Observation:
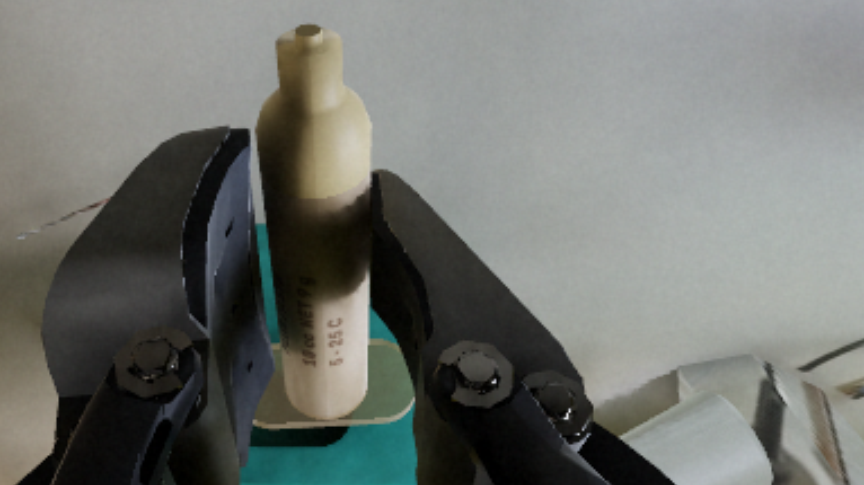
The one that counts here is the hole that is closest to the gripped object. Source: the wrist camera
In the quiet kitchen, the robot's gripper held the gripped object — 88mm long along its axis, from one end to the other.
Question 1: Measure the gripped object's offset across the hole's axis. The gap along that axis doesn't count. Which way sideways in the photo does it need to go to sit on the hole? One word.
left

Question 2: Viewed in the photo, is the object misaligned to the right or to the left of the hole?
Right

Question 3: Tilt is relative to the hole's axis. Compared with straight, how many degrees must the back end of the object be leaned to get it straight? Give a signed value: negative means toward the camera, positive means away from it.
-2°

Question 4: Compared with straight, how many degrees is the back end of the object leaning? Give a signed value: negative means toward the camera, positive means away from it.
+2°

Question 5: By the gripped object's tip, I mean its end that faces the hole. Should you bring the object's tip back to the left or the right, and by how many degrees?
The left, 7°

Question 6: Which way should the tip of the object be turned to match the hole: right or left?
Left

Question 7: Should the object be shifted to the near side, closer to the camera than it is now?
Yes

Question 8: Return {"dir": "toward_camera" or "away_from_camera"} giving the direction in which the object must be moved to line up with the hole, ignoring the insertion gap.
{"dir": "toward_camera"}

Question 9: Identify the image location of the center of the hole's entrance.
(260, 397)

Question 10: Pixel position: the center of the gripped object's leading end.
(326, 384)

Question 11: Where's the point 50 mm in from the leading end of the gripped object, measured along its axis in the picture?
(317, 222)

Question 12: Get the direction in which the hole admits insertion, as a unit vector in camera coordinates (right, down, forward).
[-0.08, 0.73, 0.68]

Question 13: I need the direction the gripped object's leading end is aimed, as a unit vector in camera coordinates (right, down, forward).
[0.04, 0.76, 0.65]

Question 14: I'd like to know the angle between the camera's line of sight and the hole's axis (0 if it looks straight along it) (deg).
30 deg

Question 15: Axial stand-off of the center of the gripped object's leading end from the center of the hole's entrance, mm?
5.5 mm

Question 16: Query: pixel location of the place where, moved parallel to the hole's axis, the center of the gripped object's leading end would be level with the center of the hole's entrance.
(323, 397)
